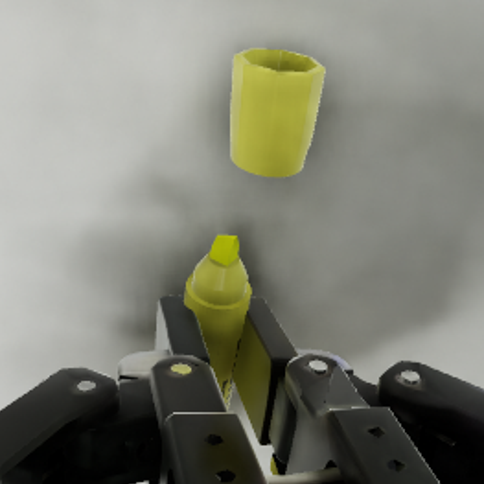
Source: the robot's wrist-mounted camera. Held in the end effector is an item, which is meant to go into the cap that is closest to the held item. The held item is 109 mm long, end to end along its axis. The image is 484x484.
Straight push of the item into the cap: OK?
Not yet. Tilt the item's rear end 3° toward the camera, pivoting on its leading end. Shift the item 6.1 mm right and 6.0 mm away from the camera. Then slide it straight in.
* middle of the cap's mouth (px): (266, 161)
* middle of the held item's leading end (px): (229, 233)
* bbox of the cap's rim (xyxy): [233, 147, 299, 176]
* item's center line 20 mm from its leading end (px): (218, 301)
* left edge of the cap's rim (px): (233, 156)
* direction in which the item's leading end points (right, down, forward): [0.00, -0.80, -0.60]
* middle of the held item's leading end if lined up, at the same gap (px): (257, 224)
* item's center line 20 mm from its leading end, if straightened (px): (219, 304)
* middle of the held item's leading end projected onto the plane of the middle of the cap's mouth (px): (237, 168)
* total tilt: 3°
